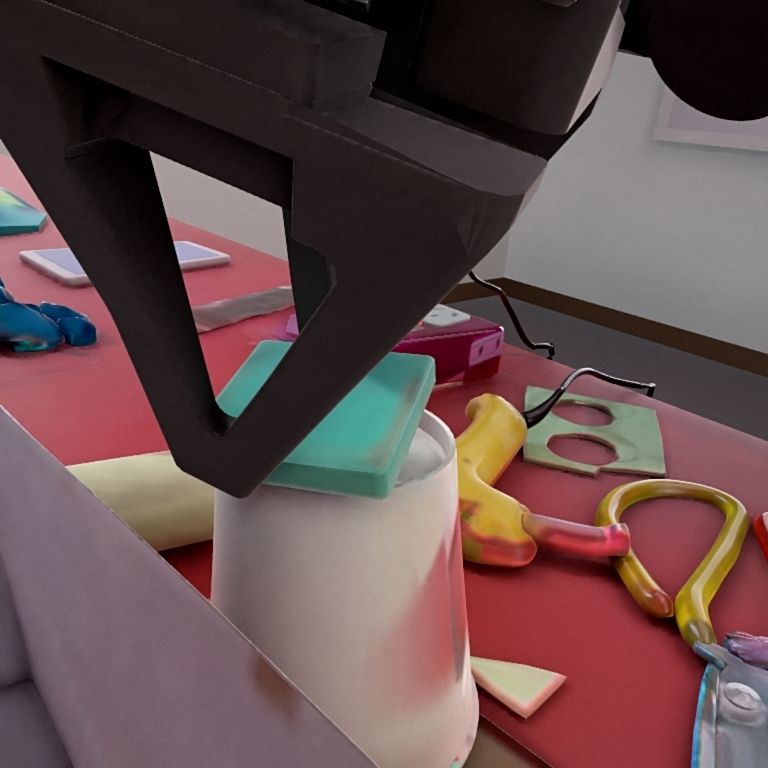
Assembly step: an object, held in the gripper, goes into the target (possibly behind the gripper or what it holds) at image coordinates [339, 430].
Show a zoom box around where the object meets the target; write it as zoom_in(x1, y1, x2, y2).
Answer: zoom_in(130, 200, 570, 640)
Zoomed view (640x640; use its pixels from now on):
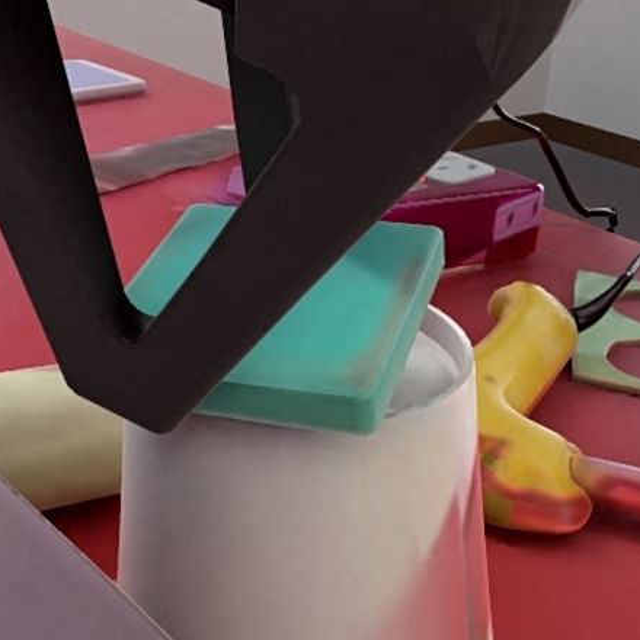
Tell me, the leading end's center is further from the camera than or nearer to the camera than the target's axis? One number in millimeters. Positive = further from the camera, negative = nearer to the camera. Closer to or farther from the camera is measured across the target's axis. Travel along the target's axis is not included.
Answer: -10
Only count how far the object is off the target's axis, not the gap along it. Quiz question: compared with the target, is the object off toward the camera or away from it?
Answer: Toward it
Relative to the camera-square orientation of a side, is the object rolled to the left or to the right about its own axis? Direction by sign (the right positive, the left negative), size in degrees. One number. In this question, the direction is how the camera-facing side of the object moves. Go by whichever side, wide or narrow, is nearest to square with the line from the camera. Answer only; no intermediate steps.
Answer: -16
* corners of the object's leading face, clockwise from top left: (202, 231), (444, 260), (396, 449), (82, 403)
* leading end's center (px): (284, 323)
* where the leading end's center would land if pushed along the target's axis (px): (282, 365)
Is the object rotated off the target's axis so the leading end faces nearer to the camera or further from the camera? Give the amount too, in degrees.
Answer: 9° further
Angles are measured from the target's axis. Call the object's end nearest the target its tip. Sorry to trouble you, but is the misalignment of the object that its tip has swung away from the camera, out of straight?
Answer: Yes
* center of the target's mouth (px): (304, 335)
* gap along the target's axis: 7 mm
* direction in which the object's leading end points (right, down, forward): [-0.02, 0.86, 0.51]
